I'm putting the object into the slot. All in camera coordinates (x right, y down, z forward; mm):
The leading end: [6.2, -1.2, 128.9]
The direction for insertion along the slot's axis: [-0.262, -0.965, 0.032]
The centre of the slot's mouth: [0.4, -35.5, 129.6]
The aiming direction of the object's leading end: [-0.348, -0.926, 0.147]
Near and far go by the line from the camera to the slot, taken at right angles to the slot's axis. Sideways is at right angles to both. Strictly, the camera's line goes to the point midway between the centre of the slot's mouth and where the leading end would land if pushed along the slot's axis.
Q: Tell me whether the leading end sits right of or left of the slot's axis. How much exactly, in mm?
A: 3.4 mm left

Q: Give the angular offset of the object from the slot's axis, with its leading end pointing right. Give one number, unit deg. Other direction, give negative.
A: -5.7

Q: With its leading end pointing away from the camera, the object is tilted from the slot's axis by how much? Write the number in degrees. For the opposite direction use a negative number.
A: 6.3
